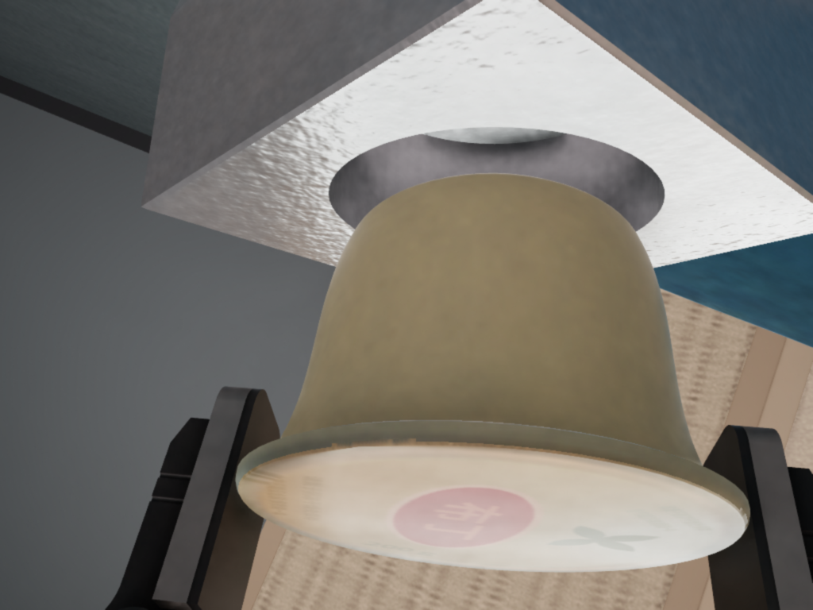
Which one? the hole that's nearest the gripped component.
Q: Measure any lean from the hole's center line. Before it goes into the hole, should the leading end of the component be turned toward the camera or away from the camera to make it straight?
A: toward

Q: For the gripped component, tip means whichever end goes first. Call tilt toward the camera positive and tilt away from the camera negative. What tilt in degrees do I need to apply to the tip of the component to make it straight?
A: +13.9°
